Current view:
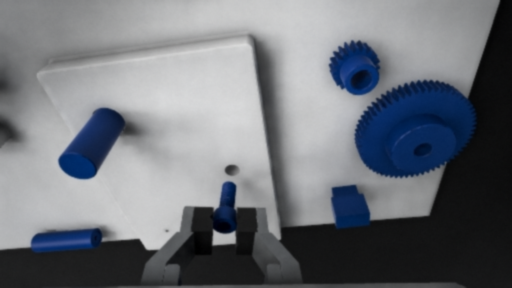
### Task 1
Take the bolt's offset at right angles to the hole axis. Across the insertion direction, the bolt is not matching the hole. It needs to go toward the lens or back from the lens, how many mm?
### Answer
Toward the lens, 2 mm.

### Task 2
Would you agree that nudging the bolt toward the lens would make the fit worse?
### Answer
No

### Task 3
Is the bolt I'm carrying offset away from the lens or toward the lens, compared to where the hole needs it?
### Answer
It's offset away from the lens.
